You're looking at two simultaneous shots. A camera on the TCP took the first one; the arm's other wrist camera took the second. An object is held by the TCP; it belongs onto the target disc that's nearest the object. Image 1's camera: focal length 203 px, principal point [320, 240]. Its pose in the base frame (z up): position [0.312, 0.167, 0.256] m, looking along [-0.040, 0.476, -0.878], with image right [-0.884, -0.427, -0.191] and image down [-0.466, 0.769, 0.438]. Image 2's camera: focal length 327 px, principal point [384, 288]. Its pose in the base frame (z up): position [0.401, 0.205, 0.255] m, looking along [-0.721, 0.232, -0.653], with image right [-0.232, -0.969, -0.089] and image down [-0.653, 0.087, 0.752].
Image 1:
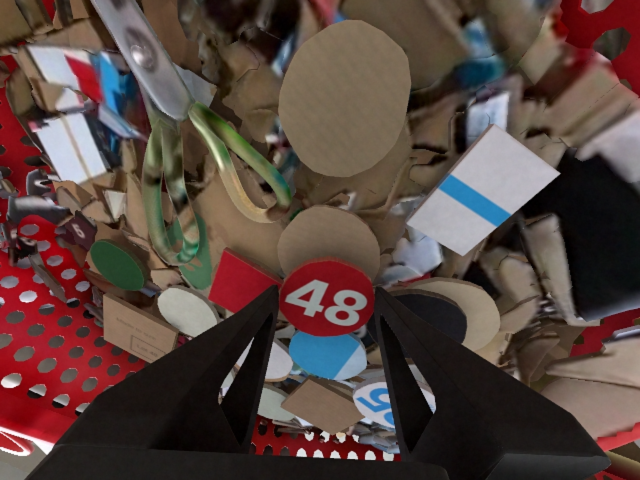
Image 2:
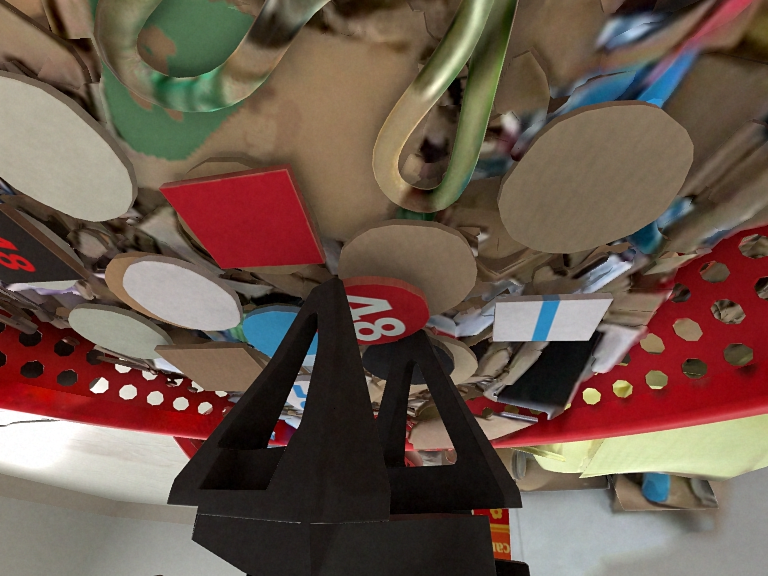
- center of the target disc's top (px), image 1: [327, 258]
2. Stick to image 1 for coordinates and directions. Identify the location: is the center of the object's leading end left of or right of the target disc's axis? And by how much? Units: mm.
right, 4.8 mm
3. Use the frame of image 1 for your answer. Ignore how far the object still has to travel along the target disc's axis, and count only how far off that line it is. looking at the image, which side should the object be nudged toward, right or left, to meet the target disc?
left
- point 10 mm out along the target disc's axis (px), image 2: [405, 296]
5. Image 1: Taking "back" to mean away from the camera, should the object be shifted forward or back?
forward
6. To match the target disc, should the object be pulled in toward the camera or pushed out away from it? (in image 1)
Pulled in
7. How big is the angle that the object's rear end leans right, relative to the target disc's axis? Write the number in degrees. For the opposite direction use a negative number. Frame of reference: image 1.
9
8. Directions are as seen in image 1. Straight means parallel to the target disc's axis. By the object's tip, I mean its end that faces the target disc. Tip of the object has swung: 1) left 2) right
1
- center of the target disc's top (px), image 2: [406, 279]
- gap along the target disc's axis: 7.9 mm
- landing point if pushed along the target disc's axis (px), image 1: [328, 289]
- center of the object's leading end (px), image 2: [367, 311]
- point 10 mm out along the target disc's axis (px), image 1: [324, 268]
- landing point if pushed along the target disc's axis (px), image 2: [369, 297]
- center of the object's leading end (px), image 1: [326, 298]
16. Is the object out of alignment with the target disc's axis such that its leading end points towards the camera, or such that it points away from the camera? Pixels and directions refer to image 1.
away
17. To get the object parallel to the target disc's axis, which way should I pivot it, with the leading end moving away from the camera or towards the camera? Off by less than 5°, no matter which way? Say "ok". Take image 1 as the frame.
ok
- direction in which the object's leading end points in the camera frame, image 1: [0.03, -0.44, 0.90]
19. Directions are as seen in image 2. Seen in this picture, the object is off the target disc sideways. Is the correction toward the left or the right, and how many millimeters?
Toward the right, 15.9 mm
